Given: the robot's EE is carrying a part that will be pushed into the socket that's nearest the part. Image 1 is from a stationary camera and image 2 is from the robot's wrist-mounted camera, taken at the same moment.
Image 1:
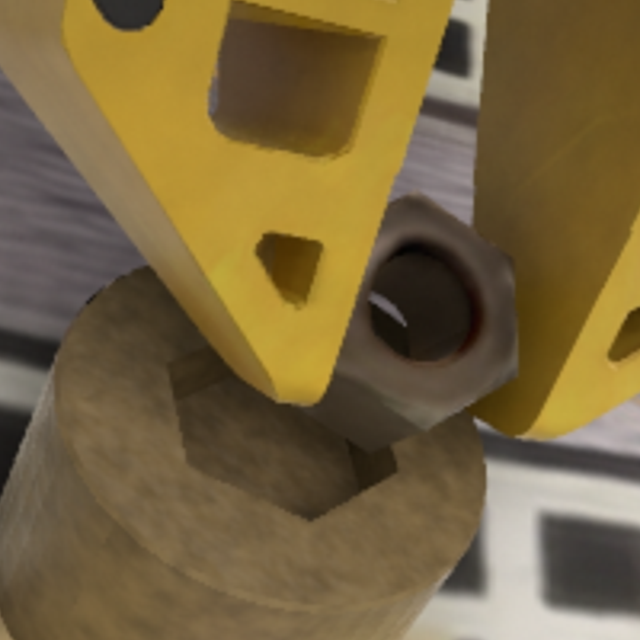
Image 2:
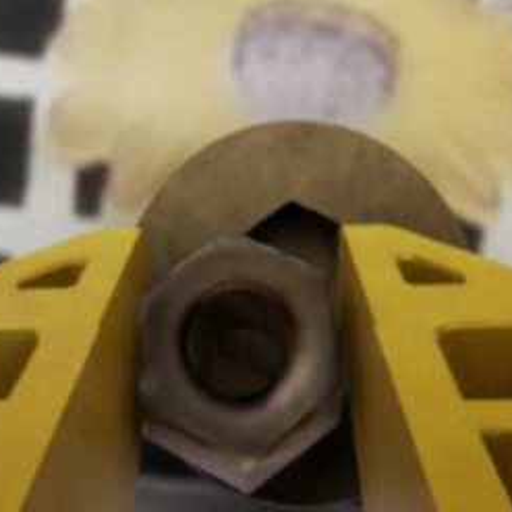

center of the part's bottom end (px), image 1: (362, 340)
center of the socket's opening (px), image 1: (284, 418)
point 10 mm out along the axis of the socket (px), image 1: (324, 346)
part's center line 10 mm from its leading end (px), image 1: (410, 313)
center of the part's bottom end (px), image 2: (241, 376)
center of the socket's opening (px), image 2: (299, 306)
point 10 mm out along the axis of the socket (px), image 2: (305, 323)
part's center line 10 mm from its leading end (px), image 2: (238, 347)
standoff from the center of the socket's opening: 5 mm
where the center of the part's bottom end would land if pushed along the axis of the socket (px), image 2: (241, 365)
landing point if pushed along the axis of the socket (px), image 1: (341, 375)
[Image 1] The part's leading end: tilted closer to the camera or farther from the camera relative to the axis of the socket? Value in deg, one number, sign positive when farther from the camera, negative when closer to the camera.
23
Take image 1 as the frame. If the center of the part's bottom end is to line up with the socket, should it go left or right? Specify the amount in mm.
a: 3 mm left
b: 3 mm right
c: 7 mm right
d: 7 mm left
a
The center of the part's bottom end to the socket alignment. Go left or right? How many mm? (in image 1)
3 mm left
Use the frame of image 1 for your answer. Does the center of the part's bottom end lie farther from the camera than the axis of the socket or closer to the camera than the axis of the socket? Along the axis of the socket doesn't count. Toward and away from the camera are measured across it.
farther
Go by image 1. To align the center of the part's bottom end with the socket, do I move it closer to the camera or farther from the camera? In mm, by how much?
8 mm closer
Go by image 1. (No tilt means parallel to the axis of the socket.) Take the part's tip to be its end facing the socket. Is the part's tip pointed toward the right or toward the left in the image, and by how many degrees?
Toward the left, 14°
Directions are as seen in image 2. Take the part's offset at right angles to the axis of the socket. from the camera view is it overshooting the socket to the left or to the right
to the left
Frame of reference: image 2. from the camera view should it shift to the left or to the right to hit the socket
to the right
